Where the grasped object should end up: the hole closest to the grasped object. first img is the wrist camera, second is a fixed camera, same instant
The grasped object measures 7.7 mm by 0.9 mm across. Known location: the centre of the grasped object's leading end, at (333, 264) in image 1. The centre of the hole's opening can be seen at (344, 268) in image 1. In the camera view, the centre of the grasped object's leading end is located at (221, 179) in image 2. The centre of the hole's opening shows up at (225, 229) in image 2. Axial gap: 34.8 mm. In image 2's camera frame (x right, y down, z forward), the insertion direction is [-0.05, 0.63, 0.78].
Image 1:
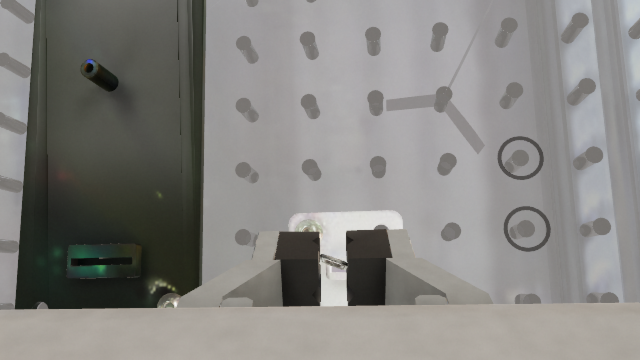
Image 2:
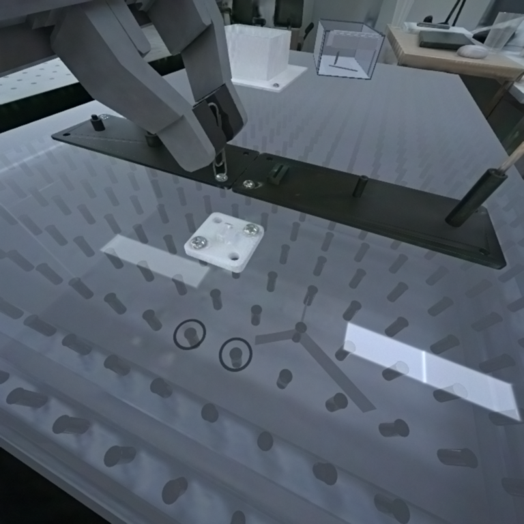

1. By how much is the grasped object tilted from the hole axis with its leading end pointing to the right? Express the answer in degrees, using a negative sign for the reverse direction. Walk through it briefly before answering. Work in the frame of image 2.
Leading end at (221, 179)
30 mm back along its center line: (212, 115)
If it were straight, that would be at (215, 112)
The difference has a component of 2.9 px to the left
At about 2.5 px/mm, that's 2.9 / 2.5 = 1.2 mm
Its rear end leans asin(1.2 / 30) = 2° that way, so its leading end points to the right
Answer: 2

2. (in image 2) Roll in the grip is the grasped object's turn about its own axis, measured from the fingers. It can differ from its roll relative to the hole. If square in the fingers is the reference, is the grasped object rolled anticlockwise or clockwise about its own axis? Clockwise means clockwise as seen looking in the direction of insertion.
clockwise

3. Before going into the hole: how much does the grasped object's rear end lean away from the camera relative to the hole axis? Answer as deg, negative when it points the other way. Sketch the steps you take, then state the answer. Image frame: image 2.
If it were straight, the grasped object would be seen about 59° from end-on
It's seen about 54° from end-on
Its rear end leans 59 - 54 = 5° nearer to the camera, so its leading end points further from the camera
Answer: -5

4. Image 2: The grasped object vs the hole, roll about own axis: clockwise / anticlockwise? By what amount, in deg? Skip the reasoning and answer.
clockwise, 21°
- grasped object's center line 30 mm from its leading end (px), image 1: (332, 259)
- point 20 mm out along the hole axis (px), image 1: (339, 267)
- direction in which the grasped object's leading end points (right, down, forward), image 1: [0.03, 0.18, 0.98]
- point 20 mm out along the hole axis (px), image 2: (222, 203)
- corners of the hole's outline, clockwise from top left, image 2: (227, 224), (230, 225), (223, 235), (220, 234)
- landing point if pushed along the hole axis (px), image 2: (226, 229)
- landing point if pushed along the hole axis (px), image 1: (342, 267)

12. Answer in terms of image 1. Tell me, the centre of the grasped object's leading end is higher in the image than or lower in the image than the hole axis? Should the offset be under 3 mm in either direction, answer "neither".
neither
